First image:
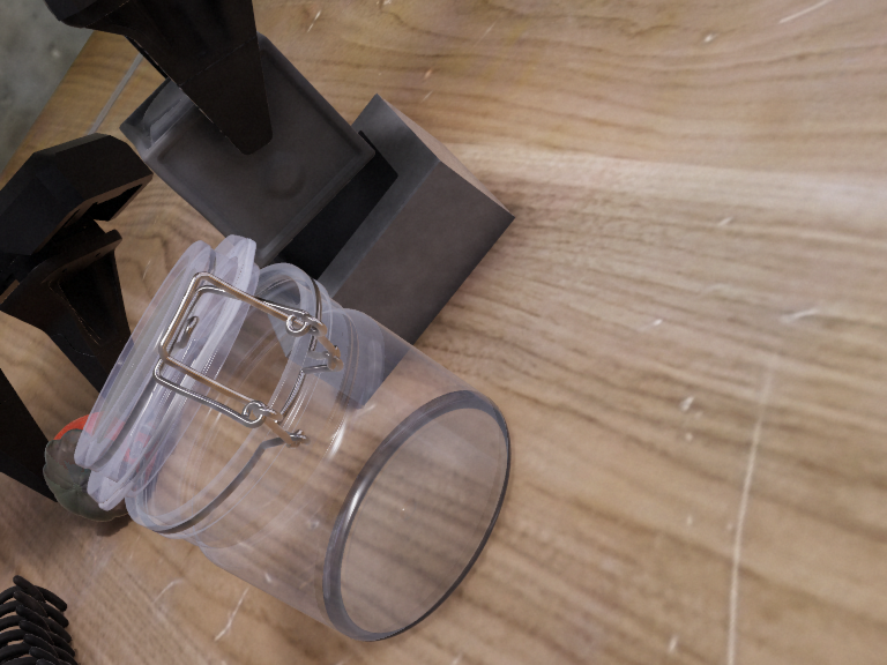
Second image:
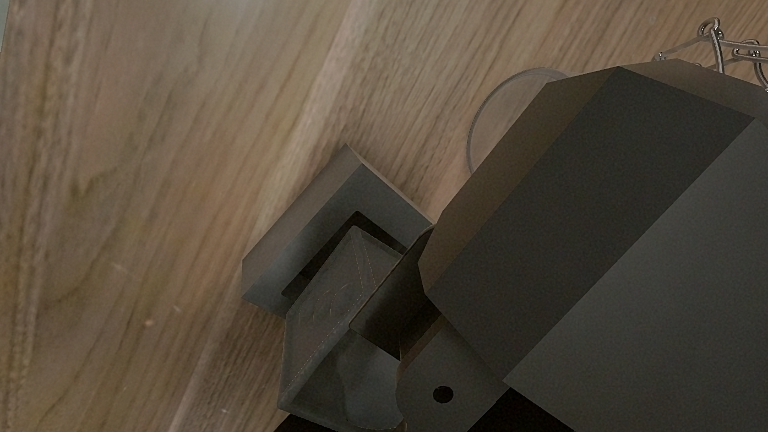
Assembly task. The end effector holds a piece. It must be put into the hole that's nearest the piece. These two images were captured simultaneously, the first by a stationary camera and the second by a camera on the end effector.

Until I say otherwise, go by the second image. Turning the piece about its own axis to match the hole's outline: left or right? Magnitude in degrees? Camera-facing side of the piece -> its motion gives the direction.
6 deg right
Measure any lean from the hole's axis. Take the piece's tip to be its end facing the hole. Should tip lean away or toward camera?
toward
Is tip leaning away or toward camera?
away
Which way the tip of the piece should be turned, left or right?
It should be turned to the left.
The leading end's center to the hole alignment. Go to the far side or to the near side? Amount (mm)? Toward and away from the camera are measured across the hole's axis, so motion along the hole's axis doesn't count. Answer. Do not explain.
0.7 mm to the near side
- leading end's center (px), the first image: [298, 194]
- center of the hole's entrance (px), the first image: [329, 214]
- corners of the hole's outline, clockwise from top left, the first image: [360, 129], [399, 175], [296, 306], [268, 248]
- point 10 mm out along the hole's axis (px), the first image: [307, 198]
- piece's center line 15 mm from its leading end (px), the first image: [269, 164]
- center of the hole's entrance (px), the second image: [359, 279]
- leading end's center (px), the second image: [366, 296]
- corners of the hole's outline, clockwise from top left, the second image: [356, 209], [430, 266], [361, 337], [279, 293]
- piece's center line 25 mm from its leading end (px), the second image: [374, 329]
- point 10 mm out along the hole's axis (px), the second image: [364, 291]
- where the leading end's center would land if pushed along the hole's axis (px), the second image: [359, 280]
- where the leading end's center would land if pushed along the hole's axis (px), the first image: [328, 215]
